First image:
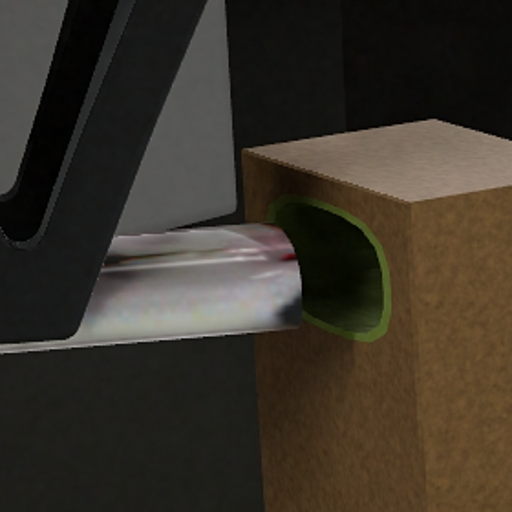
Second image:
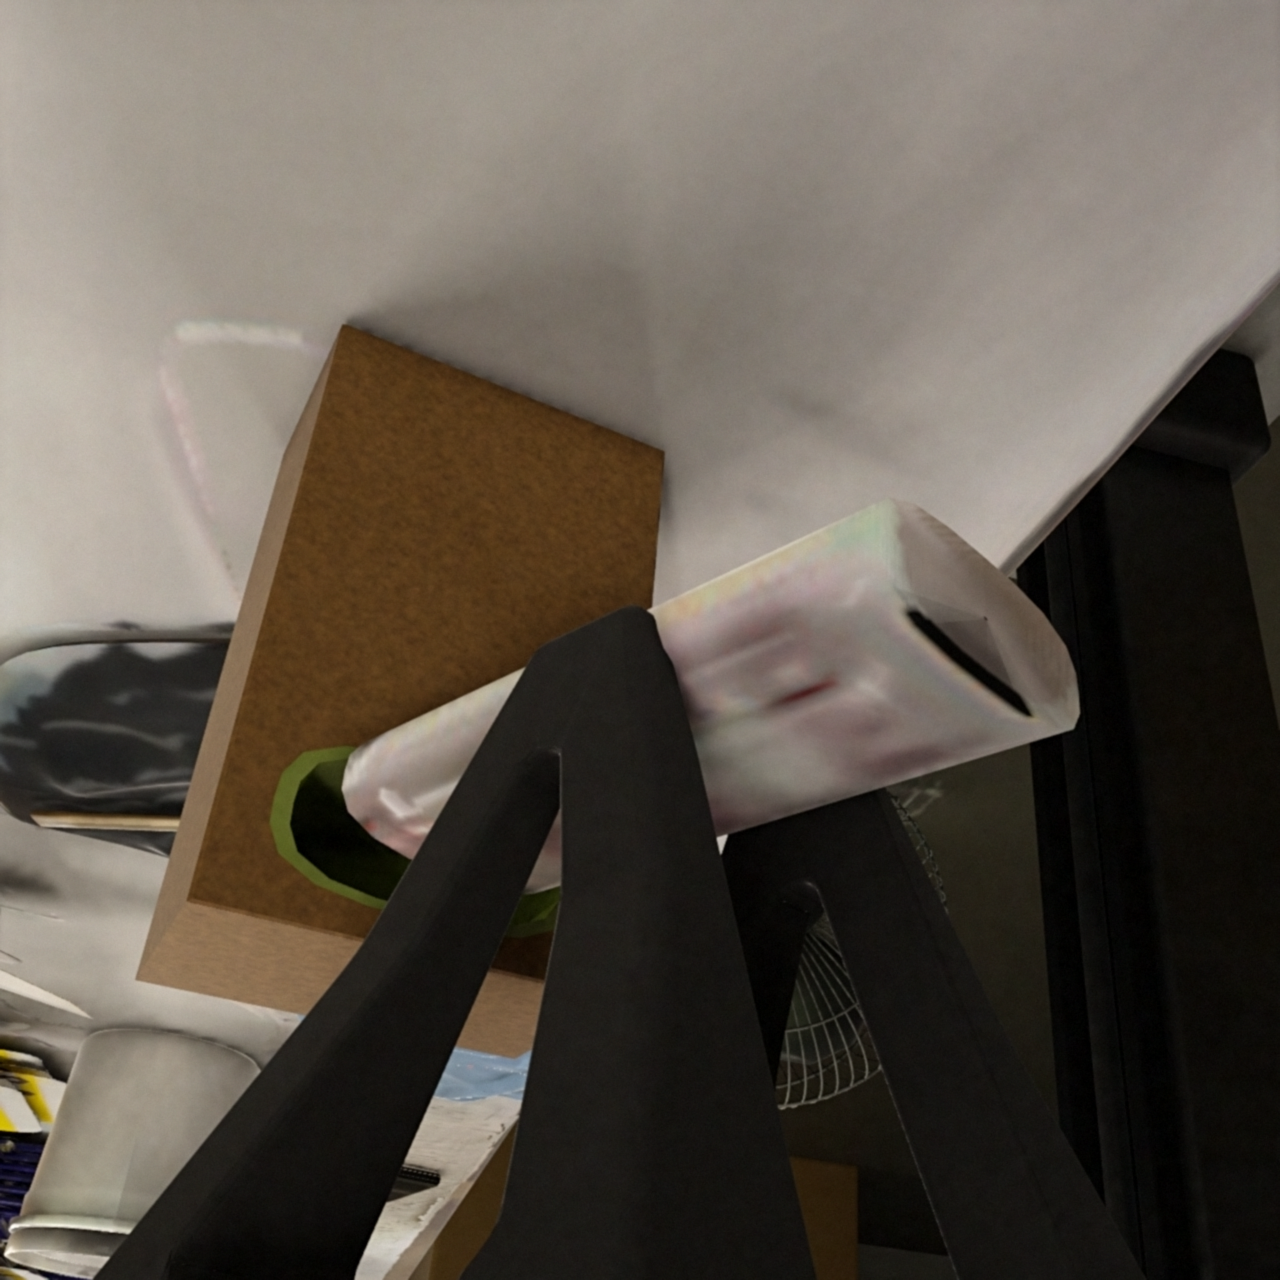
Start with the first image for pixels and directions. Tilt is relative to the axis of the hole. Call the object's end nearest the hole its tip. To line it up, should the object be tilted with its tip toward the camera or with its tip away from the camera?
Tilt it 18° with its tip away from the camera.
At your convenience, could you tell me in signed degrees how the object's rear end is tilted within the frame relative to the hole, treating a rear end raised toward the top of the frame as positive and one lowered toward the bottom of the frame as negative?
+5°
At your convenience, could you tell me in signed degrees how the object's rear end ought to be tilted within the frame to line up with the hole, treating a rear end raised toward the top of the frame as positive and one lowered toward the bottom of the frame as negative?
-5°
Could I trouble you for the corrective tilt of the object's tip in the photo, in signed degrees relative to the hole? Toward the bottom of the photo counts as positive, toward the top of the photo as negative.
-5°
